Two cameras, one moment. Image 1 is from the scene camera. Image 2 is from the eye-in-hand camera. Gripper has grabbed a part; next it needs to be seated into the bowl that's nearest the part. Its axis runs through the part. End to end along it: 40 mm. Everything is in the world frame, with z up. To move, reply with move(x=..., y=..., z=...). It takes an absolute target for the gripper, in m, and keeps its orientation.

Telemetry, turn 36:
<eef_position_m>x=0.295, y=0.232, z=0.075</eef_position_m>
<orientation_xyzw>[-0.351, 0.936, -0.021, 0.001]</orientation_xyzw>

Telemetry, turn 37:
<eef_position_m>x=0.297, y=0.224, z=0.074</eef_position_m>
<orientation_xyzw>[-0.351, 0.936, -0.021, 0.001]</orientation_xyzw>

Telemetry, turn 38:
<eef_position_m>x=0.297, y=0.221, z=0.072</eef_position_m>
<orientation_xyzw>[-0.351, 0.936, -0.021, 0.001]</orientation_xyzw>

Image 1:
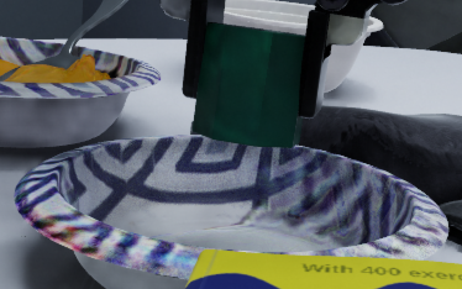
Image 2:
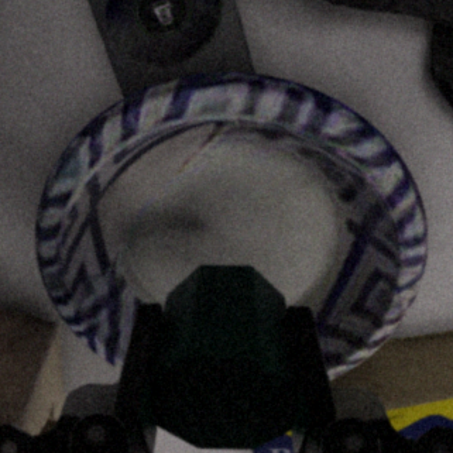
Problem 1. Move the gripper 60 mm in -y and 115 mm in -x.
move(x=0.182, y=0.161, z=0.072)
